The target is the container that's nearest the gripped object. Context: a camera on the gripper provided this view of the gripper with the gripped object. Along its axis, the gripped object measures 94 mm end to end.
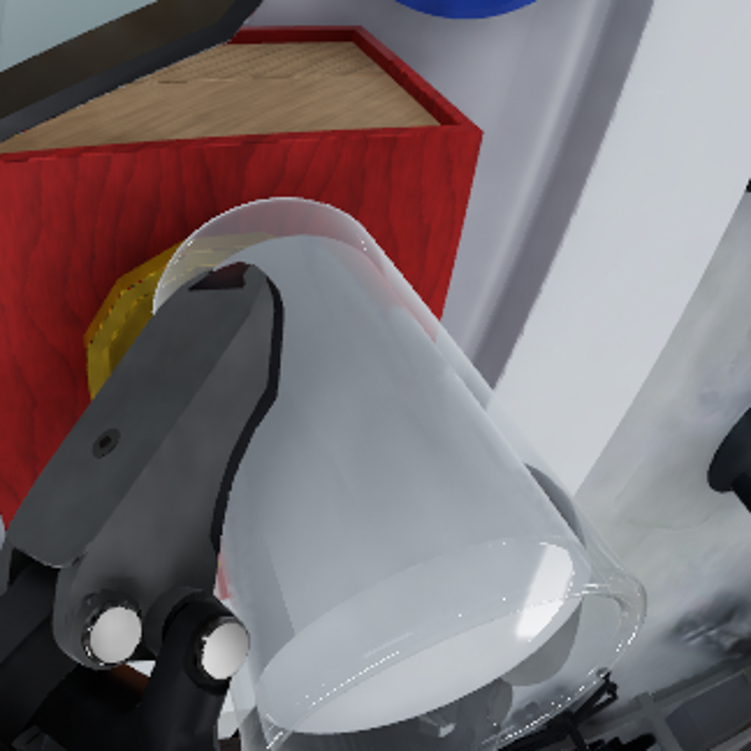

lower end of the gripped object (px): [267, 296]
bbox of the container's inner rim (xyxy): [104, 261, 339, 445]
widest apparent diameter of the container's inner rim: 240 px
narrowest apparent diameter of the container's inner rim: 174 px
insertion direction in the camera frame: [-0.27, -0.55, 0.79]
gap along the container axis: 6 mm
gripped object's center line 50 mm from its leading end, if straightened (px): [350, 479]
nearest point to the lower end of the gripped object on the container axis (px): [231, 379]
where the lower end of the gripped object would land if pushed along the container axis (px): [260, 280]
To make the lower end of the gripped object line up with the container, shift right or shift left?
left
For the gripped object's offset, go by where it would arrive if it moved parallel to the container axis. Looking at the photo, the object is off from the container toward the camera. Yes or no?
Yes
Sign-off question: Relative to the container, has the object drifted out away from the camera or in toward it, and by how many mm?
In toward the camera, 19 mm
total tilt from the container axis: 1 degree
